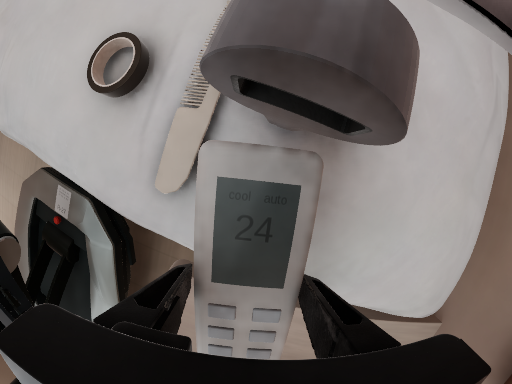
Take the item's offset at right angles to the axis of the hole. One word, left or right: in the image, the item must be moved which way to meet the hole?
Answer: right
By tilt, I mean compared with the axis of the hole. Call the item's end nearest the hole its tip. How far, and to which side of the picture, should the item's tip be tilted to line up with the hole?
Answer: 12° to the right
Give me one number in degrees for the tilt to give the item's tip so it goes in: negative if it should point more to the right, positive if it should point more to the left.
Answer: -12°
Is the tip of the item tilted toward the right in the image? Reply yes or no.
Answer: no
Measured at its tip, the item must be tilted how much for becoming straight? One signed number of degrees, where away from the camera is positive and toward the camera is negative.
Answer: +4°
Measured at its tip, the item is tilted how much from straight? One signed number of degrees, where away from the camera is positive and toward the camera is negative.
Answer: -4°
